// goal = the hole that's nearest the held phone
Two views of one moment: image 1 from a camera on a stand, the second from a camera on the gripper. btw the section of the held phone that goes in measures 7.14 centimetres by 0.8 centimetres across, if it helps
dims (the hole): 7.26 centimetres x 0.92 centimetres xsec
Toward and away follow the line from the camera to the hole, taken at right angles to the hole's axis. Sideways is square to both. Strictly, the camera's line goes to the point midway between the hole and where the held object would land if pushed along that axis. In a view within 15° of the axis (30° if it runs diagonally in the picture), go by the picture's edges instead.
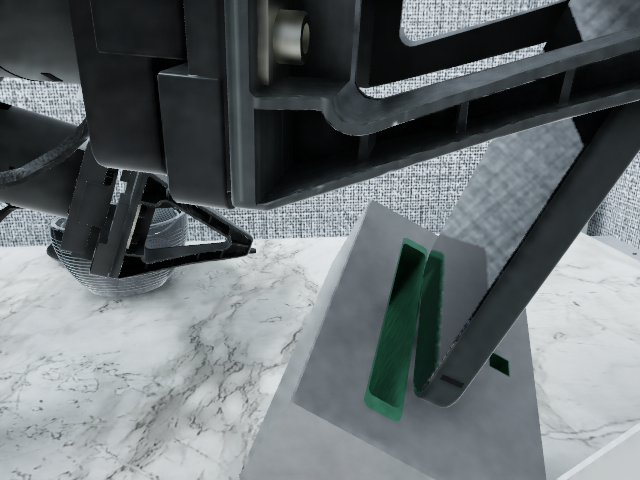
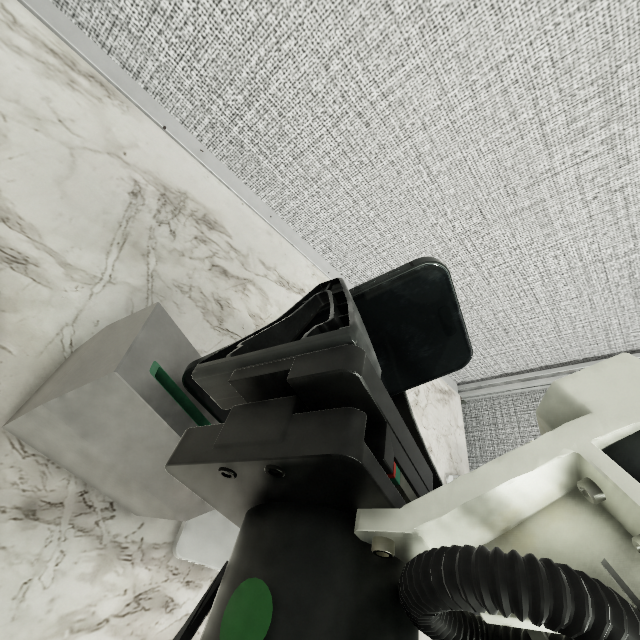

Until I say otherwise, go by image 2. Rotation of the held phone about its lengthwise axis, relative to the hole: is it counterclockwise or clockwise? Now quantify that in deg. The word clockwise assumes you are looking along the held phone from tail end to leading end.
counterclockwise, 1°

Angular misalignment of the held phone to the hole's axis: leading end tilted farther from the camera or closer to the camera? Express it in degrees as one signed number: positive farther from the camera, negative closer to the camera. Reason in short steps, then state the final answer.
If it were straight, the held phone would be seen about 64° from end-on
It's seen about 58° from end-on
Its tail end leans 64 - 58 = 6° closer to the camera, so its leading end points farther from the camera
Answer: 6

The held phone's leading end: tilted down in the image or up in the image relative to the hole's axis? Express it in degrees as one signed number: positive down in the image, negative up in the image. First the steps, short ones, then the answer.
Leading end at [214, 413]
50 mm back along its center line: [290, 381]
If it were straight, that would be at [292, 379]
The difference has a component of 0.7 px down in the image
At about 1.79 px/mm, that's 0.7 / 1.79 = 0.4 mm
Its tail end leans asin(0.4 / 50) = 0° that way
Answer: 0

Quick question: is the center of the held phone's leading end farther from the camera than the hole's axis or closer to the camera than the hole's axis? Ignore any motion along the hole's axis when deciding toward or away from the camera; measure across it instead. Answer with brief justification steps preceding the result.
Image 2: leading end at [214, 413], hole at [197, 417]
Image 1: leading end at [429, 328], hole at [402, 310]
Let g be the gap along the axis, d the offset away from image 2's camera, and s the offset downward in image 2
s ≈ 1.8 mm
In image 2 it looks 9.0 mm out along the axis: 0.88 g + 0.47 d = 9.0
In image 1 it looks 9.0 mm across the axis (right is positive): 0.93 d - 0.37 s = 9.0
Solving: g = 4.7 mm, d = 10.4 mm
Answer: farther
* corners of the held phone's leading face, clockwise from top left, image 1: [422, 270], [443, 279], [439, 411], [409, 397]
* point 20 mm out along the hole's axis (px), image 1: [438, 264]
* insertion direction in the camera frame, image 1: [-0.41, 0.72, 0.56]
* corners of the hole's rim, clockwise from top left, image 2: [159, 365], [232, 448], [231, 461], [154, 376]
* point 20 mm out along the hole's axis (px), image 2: [230, 403]
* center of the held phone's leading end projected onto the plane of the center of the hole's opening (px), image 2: [207, 416]
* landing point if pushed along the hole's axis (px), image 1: [420, 338]
